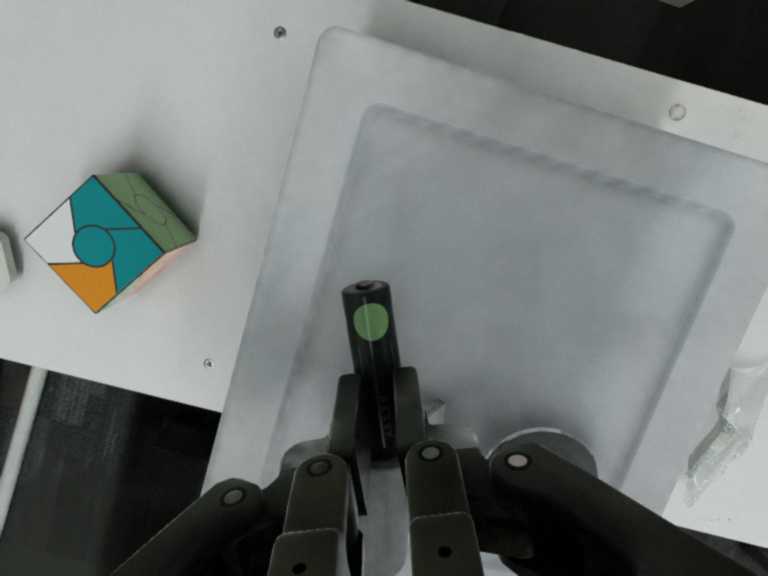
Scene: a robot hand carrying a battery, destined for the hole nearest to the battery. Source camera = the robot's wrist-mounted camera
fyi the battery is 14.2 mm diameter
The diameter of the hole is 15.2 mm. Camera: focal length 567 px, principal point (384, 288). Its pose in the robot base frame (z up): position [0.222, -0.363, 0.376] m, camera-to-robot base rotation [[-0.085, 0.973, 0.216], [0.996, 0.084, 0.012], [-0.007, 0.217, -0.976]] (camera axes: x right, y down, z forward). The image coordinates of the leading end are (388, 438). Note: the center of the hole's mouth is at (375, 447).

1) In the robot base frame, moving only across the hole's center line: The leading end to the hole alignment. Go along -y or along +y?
-y
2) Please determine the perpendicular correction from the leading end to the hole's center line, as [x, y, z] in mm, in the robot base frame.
[0.0, -3.6, 0.2]
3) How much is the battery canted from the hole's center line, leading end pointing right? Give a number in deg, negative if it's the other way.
13
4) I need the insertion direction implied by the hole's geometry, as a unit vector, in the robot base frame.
[1.00, 0.00, 0.00]
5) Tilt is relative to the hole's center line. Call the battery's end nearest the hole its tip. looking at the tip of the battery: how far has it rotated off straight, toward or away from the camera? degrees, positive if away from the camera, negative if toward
+4°
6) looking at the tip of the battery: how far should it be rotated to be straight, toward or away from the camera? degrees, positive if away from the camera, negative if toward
-4°
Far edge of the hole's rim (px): (377, 436)
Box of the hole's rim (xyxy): [351, 435, 400, 460]
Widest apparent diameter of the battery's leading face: 46 px
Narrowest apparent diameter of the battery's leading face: 24 px
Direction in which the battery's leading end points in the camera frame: [0.14, 0.95, 0.27]
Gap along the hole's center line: 3.3 mm
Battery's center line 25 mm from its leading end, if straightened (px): (395, 362)
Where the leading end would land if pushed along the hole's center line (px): (387, 448)
